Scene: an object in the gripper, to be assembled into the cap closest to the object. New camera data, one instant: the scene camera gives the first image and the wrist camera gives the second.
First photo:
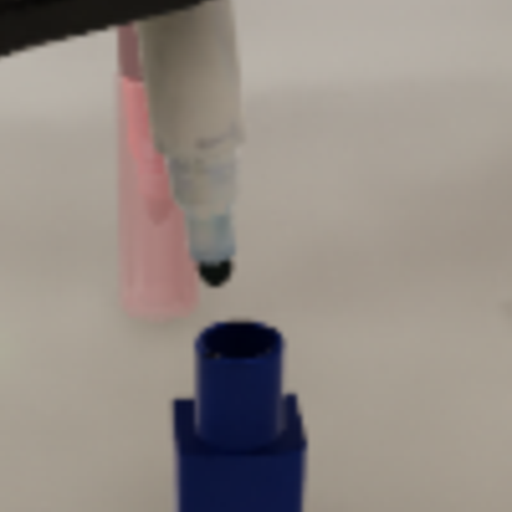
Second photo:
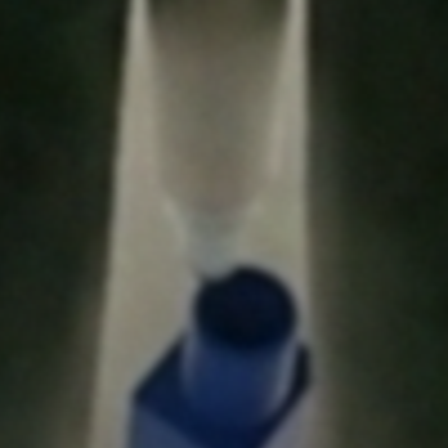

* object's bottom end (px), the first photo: [217, 284]
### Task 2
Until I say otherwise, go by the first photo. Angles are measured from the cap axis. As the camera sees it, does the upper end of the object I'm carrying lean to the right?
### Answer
No
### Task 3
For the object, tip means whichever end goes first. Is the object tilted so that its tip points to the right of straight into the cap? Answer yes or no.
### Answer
yes
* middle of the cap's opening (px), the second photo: [245, 309]
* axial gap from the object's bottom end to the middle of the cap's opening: 5.2 mm
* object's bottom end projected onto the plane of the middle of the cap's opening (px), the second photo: [206, 310]
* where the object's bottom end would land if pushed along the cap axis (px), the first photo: [217, 329]
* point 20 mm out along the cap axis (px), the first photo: [240, 156]
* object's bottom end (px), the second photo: [211, 272]
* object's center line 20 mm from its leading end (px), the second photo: [214, 122]
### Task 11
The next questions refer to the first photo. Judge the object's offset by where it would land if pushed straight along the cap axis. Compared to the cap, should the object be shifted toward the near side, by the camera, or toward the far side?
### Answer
Toward the near side, 2.3 mm.
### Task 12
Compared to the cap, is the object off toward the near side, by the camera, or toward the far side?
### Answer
Toward the far side, 2.3 mm.
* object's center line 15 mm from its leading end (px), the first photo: [201, 147]
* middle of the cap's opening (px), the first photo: [239, 340]
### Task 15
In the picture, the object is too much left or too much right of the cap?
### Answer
Too much left
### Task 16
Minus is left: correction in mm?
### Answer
2.2 mm
